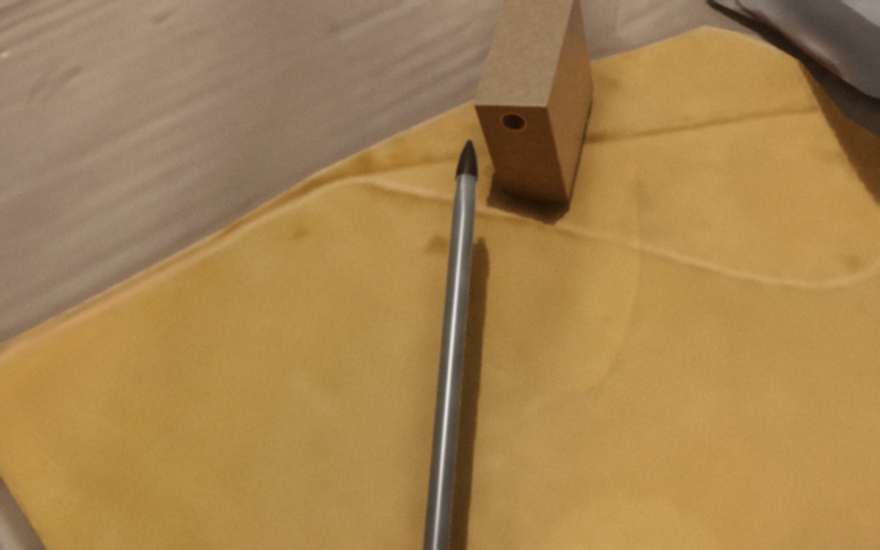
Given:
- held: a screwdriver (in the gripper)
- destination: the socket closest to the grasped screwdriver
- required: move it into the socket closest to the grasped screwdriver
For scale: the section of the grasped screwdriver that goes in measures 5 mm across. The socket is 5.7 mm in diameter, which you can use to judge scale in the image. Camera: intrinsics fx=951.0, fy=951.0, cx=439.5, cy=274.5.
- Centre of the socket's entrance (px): (513, 122)
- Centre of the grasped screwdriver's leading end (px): (469, 141)
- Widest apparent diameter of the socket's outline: 24 px
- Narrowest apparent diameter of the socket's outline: 15 px
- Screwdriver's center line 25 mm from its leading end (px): (461, 238)
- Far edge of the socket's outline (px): (511, 129)
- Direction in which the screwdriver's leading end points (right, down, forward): [0.08, -0.91, 0.40]
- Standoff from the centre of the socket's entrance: 10 mm
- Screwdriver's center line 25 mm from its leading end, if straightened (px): (443, 231)
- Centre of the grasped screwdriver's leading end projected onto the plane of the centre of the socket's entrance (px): (478, 109)
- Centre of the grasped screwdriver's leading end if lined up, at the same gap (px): (504, 154)

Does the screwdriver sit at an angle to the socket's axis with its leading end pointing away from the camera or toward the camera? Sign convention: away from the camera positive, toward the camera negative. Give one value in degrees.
-4

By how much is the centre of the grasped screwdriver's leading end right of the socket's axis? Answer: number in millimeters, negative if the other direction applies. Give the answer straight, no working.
-9

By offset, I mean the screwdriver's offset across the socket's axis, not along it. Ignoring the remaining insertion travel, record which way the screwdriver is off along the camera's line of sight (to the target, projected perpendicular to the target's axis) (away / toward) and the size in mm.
Toward, 1 mm

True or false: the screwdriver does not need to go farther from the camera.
False
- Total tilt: 11°
